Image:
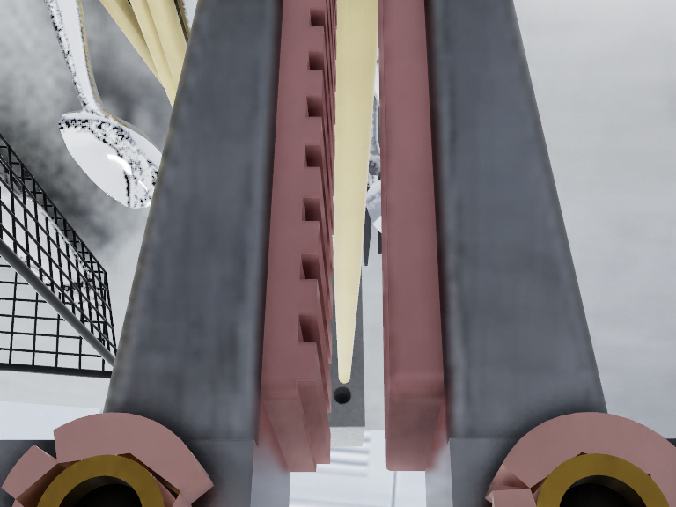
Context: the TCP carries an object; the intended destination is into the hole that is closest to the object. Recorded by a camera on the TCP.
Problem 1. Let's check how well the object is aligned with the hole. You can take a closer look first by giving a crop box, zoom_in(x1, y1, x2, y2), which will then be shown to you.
zoom_in(300, 330, 400, 430)
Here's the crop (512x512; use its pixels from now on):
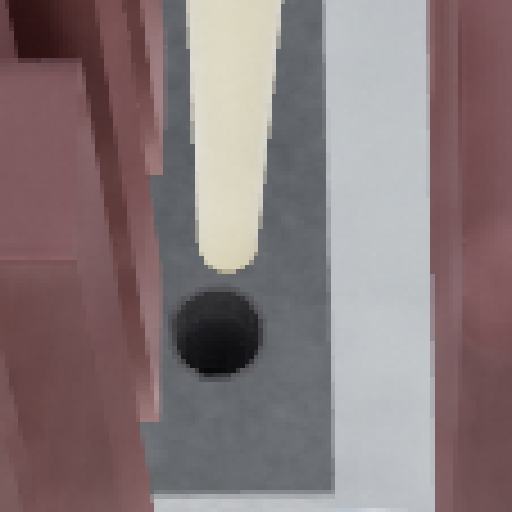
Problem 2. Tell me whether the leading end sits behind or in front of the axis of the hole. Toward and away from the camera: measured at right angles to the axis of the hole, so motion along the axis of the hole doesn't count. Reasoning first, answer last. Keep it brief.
Leading end at [227, 246], hole at [217, 332]
Gap along the axis ≈ 13.1 mm
Pushed straight in, it lands at [224, 300]
Its miss has a component of 33.2 px away from the viewer
Scale that way ≈ 13.77 px/mm
Offset = 33.2 / 13.77 = 2.4 mm
Answer: behind
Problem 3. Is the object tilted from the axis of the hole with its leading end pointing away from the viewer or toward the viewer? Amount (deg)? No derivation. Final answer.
away, 4 deg
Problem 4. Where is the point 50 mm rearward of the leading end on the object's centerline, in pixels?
[232, 48]
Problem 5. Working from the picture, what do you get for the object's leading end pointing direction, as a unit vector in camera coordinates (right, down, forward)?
[0.00, 0.37, 0.93]
